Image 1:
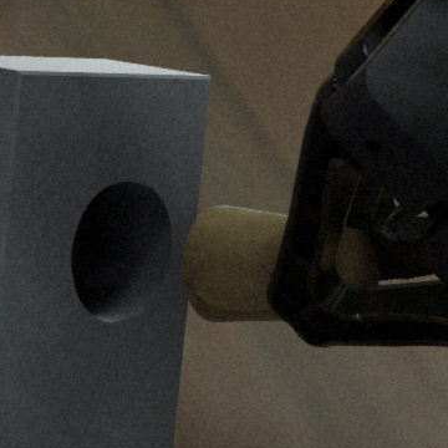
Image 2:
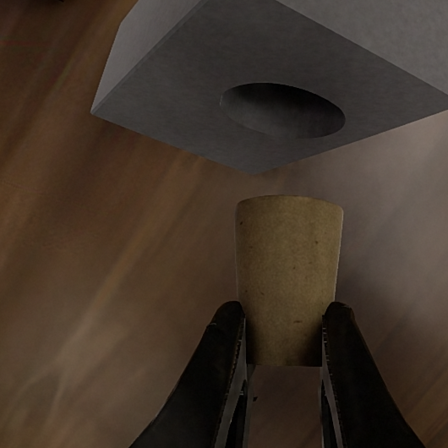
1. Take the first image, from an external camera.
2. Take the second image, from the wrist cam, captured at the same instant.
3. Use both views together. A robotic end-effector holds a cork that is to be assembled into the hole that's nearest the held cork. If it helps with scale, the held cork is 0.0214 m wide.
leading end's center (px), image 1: x=217, y=263
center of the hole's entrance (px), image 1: x=122, y=251
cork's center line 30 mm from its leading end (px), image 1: x=352, y=273
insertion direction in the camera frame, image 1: [-0.68, -0.16, 0.71]
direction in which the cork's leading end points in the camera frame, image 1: [-0.74, -0.06, 0.67]
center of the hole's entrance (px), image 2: x=281, y=113
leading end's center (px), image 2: x=288, y=210
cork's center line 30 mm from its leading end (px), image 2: x=283, y=363
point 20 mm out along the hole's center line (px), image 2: x=265, y=206
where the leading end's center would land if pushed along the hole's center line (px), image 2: x=302, y=120
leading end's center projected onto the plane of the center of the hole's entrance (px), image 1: x=140, y=247
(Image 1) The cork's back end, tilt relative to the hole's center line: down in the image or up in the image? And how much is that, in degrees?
up, 6°
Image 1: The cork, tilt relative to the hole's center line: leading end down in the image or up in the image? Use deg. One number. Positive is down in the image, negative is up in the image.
+6
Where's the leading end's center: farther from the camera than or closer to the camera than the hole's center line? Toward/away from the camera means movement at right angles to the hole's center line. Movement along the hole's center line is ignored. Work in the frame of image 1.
farther
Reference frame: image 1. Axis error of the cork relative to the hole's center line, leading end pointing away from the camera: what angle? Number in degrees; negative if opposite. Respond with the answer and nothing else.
-4
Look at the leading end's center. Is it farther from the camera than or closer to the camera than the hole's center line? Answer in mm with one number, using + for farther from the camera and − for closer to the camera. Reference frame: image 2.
+1.9
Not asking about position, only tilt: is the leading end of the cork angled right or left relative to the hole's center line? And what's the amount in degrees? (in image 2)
left, 6°
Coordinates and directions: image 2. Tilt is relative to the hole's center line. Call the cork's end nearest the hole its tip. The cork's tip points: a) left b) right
a
